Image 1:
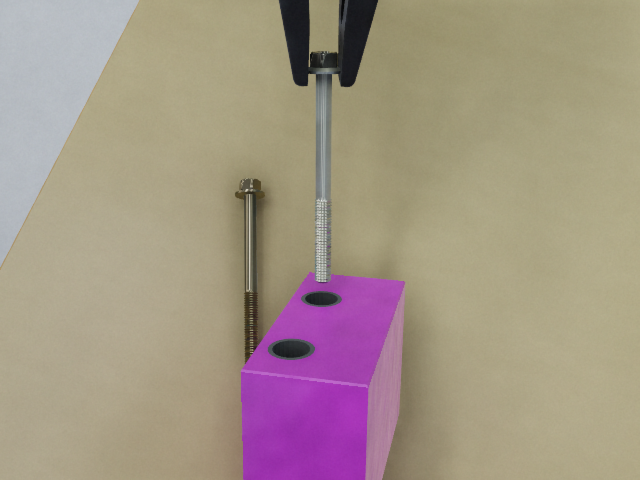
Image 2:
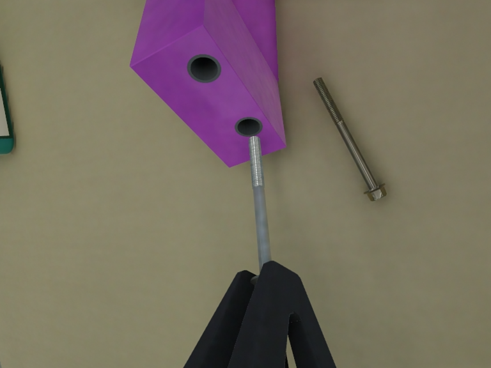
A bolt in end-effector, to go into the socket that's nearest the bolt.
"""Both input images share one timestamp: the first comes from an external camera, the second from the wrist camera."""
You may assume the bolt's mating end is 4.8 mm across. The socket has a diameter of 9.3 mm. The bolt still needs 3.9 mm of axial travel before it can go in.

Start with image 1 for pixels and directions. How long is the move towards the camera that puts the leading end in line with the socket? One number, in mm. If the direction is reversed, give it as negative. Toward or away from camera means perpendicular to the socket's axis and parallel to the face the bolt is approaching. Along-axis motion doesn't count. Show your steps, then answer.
Image 1: leading end at (322, 281), socket at (321, 298)
Image 2: leading end at (254, 138), socket at (248, 127)
Let g be the gap along the axis, d the offset away from image 1's camera, and s the offset to the right in image 1
s ≈ 0.3 mm
In image 1 it looks 4.9 mm out along the axis: 0.92 g + 0.39 d = 4.9
In image 2 it looks 2.0 mm across the axis (right is positive): 0.62 d - 0.78 s = 2.0
Solving: g = 3.8 mm, d = 3.6 mm
Answer: +3.6
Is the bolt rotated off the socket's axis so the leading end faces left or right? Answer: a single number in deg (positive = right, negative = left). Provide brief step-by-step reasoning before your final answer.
Leading end at (322, 281)
50 mm back along its center line: (323, 105)
If it were straight, that would be at (324, 105)
The difference has a component of 1.1 px left
At about 3.76 px/mm, that's 1.1 / 3.76 = 0.3 mm
Its rear end leans asin(0.3 / 50) = 0° that way
Answer: 0
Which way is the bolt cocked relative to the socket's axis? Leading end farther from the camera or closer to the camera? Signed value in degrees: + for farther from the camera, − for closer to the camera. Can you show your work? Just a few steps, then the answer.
Leading end at (322, 281)
50 mm back along its center line: (323, 105)
If it were straight, that would be at (324, 105)
The difference has a component of 0.6 px farther from the camera
At about 0.57 px/mm, that's 0.6 / 0.57 = 1.1 mm
Its rear end leans asin(1.1 / 50) = 1° that way, so its leading end points closer to the camera
Answer: -1
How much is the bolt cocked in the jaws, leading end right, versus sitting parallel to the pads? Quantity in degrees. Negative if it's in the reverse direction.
+1
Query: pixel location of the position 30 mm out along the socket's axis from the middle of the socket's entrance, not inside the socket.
(322, 196)
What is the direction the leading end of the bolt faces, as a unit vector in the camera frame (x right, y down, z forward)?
[0.00, 0.96, 0.30]
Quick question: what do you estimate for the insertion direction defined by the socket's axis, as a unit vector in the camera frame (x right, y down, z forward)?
[-0.01, 0.95, 0.32]
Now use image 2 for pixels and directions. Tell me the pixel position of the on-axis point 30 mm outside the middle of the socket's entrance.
(252, 187)
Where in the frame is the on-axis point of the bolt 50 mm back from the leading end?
(264, 253)
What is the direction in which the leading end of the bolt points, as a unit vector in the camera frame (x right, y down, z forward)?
[-0.05, -0.83, 0.55]
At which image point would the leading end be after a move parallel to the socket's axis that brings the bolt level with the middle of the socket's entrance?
(253, 131)
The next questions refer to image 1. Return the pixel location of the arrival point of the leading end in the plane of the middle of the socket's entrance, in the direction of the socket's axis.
(322, 294)
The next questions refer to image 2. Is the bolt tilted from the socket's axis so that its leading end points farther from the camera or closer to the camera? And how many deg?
closer, 1°
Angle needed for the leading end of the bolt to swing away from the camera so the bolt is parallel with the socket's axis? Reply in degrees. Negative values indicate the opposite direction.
+1
